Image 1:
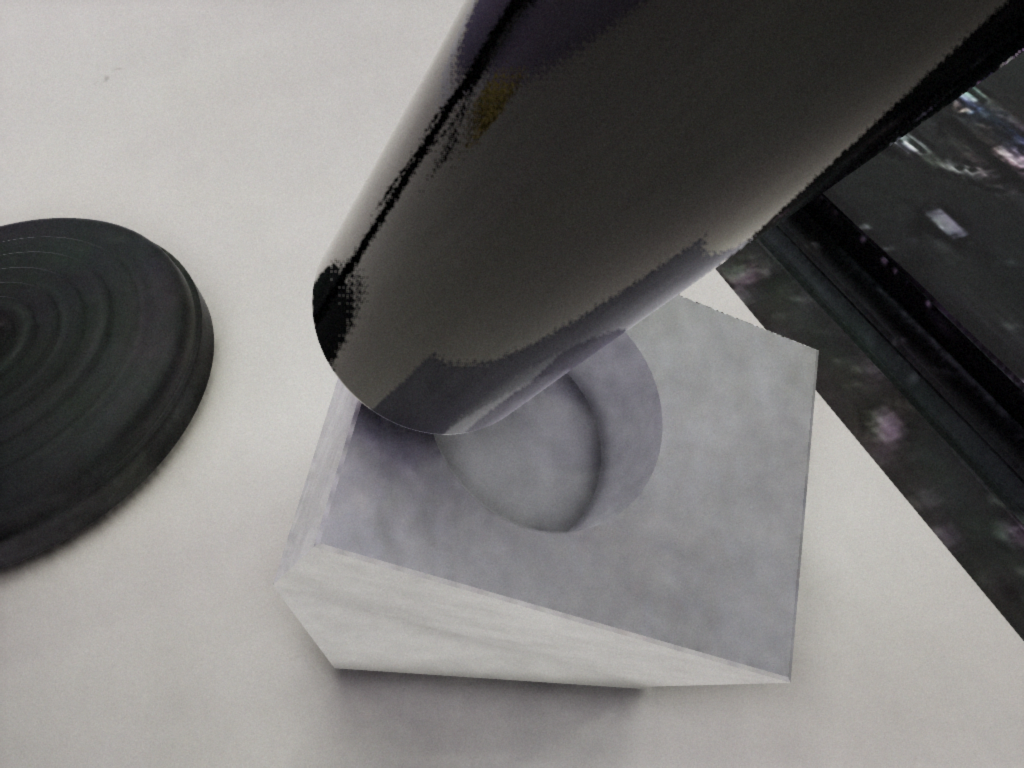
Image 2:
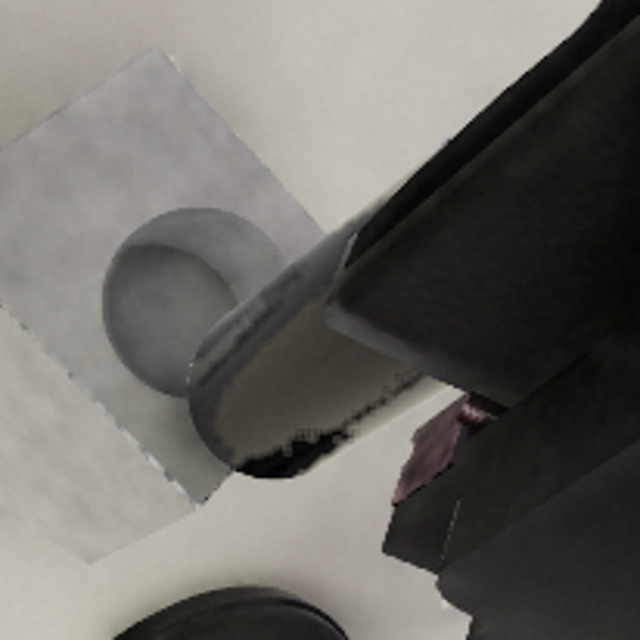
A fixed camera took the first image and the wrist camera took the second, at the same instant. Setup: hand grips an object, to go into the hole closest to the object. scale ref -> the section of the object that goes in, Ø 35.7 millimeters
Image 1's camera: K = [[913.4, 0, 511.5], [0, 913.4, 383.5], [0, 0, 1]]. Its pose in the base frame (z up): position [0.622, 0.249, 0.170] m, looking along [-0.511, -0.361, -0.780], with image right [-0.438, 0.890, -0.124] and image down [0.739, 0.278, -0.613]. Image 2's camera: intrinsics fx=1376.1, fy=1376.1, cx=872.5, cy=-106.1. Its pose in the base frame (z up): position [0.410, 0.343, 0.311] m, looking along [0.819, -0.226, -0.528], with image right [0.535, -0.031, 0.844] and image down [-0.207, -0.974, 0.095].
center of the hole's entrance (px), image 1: (550, 405)
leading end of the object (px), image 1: (429, 321)
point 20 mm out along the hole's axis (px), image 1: (607, 363)
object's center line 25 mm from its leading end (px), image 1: (499, 244)
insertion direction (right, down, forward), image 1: [-0.35, 0.31, 0.89]
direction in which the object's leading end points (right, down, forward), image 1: [-0.42, 0.32, 0.85]
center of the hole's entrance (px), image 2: (204, 300)
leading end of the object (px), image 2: (275, 389)
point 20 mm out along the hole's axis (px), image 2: (253, 268)
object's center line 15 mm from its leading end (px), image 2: (308, 366)
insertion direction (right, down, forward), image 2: [-0.73, 0.47, 0.50]
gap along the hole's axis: 4.6 mm
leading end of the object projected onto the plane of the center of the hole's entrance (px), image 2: (263, 396)
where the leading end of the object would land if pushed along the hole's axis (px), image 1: (421, 332)
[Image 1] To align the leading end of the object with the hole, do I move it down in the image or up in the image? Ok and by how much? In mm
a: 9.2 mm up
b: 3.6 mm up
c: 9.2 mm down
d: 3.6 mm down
c
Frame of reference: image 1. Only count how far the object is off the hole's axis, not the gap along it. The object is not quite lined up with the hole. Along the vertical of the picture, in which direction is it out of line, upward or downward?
Upward
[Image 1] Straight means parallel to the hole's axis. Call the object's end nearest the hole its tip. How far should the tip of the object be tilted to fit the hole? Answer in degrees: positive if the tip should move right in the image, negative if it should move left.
+4°
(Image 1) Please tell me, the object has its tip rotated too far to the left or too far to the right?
Too far to the left.
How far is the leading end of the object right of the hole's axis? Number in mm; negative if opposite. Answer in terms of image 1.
-20.9
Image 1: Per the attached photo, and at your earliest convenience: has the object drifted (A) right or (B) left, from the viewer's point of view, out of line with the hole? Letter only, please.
B
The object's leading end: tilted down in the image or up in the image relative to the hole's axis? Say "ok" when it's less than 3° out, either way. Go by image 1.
ok
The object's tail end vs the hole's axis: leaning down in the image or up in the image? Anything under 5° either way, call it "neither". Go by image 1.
neither
